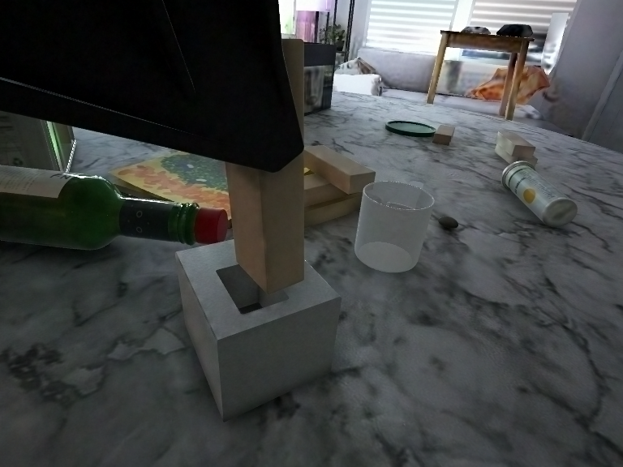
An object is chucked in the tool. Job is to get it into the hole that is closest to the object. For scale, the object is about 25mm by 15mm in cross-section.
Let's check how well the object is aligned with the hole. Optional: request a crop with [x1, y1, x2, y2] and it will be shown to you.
[160, 100, 430, 370]
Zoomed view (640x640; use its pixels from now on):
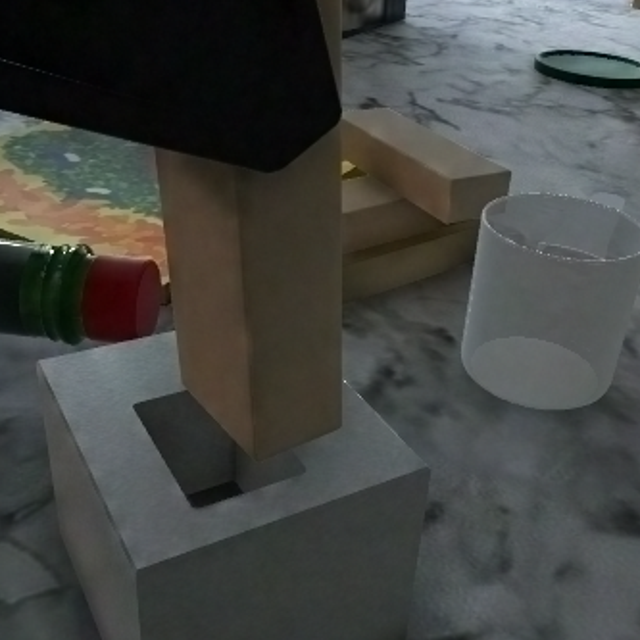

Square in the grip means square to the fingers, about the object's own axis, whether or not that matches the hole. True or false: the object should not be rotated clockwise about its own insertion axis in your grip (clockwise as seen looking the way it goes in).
True

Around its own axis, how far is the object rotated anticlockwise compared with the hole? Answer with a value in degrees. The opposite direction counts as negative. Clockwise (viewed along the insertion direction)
5

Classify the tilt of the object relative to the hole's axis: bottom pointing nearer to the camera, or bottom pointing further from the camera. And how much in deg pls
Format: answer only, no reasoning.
1 degree nearer

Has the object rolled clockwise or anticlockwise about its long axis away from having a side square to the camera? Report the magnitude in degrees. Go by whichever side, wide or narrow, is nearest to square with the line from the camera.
28 degrees anticlockwise

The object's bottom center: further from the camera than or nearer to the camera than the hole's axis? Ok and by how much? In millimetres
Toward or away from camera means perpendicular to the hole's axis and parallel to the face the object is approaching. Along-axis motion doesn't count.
8.6 mm nearer

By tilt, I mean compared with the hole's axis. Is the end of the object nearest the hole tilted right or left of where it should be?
right

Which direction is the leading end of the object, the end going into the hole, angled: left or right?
right
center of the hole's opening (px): (216, 436)
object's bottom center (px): (258, 406)

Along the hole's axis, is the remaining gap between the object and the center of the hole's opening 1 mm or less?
no
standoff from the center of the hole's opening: 12.6 mm
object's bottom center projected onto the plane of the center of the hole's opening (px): (257, 469)
